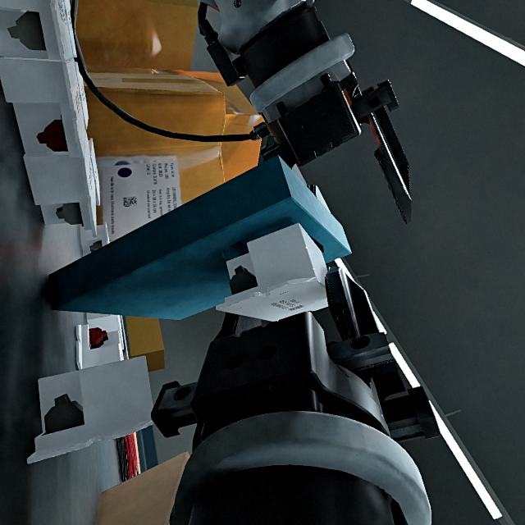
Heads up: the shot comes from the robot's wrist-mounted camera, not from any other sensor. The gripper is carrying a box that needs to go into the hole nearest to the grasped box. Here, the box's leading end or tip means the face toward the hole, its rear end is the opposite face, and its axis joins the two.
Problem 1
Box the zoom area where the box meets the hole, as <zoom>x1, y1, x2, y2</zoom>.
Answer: <zoom>170, 140, 370, 340</zoom>
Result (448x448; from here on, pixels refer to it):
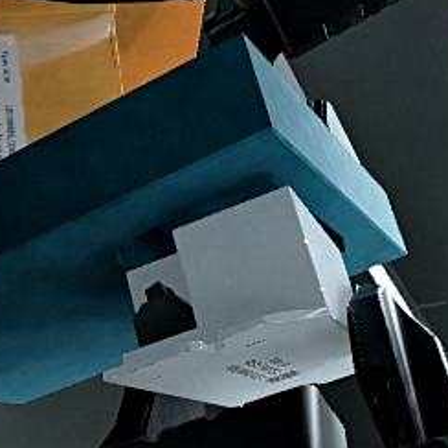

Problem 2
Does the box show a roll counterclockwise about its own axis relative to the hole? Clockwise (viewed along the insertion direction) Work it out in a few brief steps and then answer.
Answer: Across its leading end, its midline runs from [160, 289] to [323, 228]
Matched to the hole, that would run from [164, 291] to [320, 225]
So it's rolled about 6° clockwise
=> No

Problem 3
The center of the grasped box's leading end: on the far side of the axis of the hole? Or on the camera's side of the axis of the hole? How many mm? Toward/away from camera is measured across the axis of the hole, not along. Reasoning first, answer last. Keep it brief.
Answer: Leading end at [239, 259], hole at [239, 252]
Gap along the axis ≈ 3.8 mm
Pushed straight in, it lands at [234, 244]
Its miss has a component of 8.9 px towards the camera
Scale that way ≈ 1.49 px/mm
Offset = 8.9 / 1.49 = 6.0 mm
=> 6.0 mm to the camera's side

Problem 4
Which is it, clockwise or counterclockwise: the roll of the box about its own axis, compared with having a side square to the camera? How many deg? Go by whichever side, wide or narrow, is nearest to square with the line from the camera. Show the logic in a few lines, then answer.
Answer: Across its leading end, its midline runs from [160, 289] to [323, 228]
Square to the camera, that would run from [154, 285] to [325, 233]
So it's rolled about 13° counterclockwise
=> 13° counterclockwise

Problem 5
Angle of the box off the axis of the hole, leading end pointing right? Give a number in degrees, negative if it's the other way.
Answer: -1

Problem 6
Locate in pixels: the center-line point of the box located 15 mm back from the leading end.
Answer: [258, 323]

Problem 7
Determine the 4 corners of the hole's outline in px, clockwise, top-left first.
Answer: [90, 255], [265, 176], [358, 249], [220, 304]

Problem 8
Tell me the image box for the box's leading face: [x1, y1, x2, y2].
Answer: [131, 183, 336, 312]

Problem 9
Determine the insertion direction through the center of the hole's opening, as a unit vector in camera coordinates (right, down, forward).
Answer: [-0.25, -0.91, 0.32]

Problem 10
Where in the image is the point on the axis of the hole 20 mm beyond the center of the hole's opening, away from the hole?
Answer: [262, 333]

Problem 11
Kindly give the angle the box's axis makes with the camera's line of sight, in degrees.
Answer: 72

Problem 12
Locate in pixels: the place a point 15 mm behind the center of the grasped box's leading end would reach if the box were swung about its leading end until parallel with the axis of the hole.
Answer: [257, 322]

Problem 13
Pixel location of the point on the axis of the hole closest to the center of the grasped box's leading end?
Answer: [243, 267]
